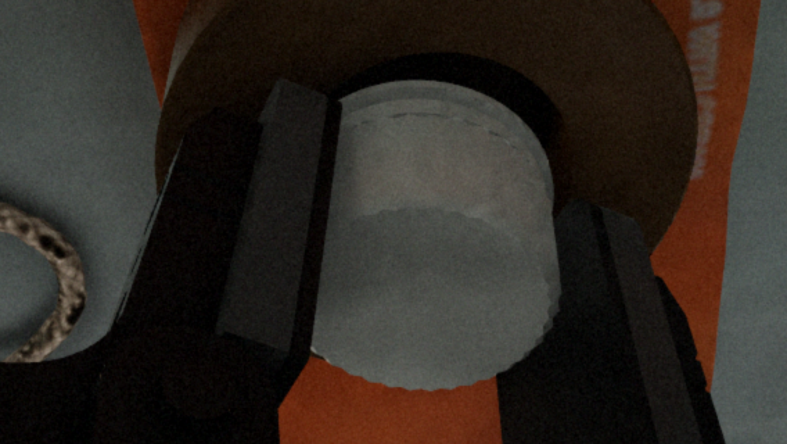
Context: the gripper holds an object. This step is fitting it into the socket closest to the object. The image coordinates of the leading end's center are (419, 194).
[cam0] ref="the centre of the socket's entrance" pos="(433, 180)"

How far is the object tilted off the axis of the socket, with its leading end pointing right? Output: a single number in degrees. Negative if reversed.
7
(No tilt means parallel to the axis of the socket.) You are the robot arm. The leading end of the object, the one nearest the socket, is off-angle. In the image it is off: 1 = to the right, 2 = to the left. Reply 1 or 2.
1
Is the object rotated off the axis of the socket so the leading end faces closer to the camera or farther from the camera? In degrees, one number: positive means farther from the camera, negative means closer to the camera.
-1
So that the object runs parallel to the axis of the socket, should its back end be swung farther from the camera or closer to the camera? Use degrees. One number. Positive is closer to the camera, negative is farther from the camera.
1
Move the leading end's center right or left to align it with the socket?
Right
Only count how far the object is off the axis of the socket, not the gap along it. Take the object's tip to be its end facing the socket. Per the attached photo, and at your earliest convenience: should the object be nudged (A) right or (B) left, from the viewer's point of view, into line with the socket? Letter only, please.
A
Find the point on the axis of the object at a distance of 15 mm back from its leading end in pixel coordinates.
(419, 284)
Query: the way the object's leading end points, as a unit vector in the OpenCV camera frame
[0.00, -0.59, 0.81]
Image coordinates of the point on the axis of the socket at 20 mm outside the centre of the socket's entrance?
(457, 293)
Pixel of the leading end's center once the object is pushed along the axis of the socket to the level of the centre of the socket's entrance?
(416, 184)
